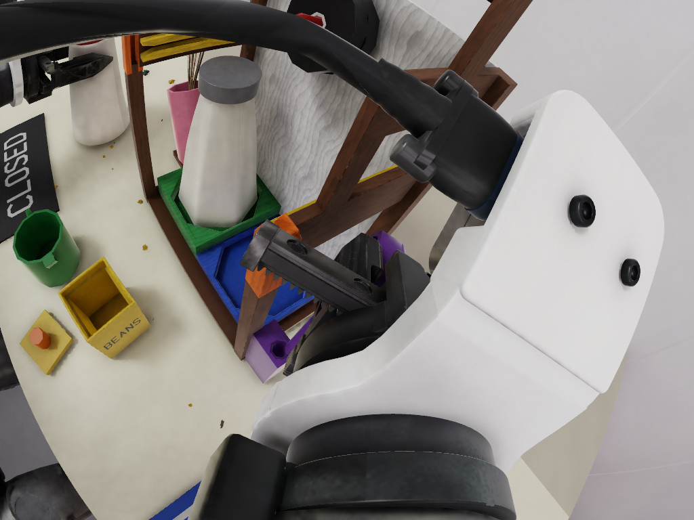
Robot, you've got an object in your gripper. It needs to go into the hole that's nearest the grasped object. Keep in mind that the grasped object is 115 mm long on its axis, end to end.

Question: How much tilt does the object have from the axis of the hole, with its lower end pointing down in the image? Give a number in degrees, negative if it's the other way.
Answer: 14

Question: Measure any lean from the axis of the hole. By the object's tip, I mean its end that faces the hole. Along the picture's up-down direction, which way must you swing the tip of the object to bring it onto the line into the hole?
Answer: Upward

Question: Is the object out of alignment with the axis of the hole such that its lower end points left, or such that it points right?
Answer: left

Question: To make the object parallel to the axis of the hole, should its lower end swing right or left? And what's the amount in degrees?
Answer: right, 12 degrees

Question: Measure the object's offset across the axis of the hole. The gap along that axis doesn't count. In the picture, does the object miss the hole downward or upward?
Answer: It misses downward in the picture.

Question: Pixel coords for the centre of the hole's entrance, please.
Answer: (280, 349)

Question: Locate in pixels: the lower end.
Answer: (289, 351)

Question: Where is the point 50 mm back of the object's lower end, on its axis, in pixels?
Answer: (323, 315)

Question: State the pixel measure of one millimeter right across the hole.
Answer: 1.4

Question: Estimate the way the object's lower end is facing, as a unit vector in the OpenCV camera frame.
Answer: [-0.51, 0.61, 0.60]

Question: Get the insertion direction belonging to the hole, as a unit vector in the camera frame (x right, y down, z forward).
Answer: [-0.34, 0.45, 0.82]

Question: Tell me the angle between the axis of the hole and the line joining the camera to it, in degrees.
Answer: 16 degrees

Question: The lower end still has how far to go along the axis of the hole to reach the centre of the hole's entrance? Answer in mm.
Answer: Unclear from this far: probably 0 to 14 mm. A closer look would settle it.

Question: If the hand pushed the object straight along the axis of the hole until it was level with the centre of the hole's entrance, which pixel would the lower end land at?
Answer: (289, 351)

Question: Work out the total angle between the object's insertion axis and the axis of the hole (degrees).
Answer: 19 degrees
